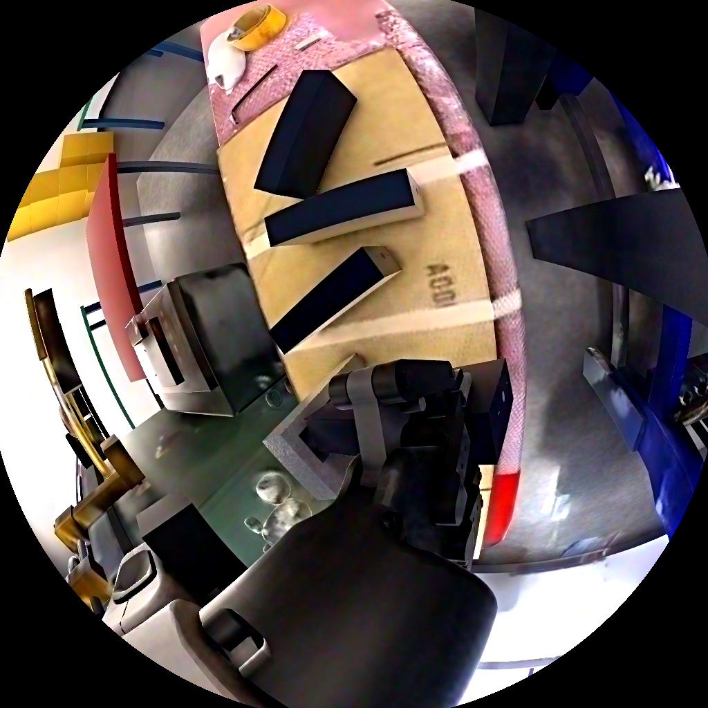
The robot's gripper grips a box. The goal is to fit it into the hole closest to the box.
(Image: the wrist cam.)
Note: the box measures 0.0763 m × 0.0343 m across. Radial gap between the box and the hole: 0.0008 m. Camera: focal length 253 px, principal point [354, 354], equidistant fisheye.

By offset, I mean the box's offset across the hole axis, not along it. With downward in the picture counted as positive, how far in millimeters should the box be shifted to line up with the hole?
+5.4 mm
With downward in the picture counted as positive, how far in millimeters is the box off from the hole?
-5.4 mm
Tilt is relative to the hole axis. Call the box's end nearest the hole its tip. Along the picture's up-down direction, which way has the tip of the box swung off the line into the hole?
Upward
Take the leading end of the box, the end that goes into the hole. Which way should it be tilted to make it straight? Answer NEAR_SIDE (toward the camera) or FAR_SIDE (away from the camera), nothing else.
NEAR_SIDE
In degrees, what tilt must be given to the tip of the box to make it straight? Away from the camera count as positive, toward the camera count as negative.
-8°
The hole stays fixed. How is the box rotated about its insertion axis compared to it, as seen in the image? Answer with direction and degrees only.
clockwise 9 degrees
